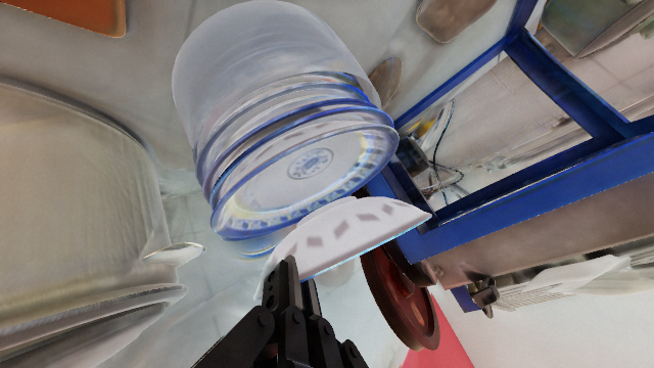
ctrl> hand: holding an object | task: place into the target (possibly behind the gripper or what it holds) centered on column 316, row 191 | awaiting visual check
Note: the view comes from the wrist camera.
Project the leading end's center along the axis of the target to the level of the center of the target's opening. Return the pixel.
(320, 199)

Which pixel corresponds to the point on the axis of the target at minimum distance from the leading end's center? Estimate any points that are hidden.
(324, 206)

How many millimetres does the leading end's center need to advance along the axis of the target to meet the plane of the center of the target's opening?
16.0 mm

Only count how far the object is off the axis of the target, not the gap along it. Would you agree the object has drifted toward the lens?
No

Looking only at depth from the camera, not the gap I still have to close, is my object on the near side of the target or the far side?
It's on the far side.

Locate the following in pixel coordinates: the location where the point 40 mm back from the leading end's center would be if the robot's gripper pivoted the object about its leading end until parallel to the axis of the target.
(344, 247)

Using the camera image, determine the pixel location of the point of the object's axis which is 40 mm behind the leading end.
(343, 247)

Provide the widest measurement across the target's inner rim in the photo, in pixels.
192 px

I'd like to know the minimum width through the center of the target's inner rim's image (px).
62 px

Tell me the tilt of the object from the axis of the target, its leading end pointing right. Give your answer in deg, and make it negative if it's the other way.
1.0

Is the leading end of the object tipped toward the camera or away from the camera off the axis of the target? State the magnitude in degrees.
away, 0.5°

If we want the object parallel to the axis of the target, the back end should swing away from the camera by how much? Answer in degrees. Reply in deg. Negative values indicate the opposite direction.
0.5

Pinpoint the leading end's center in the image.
(326, 212)
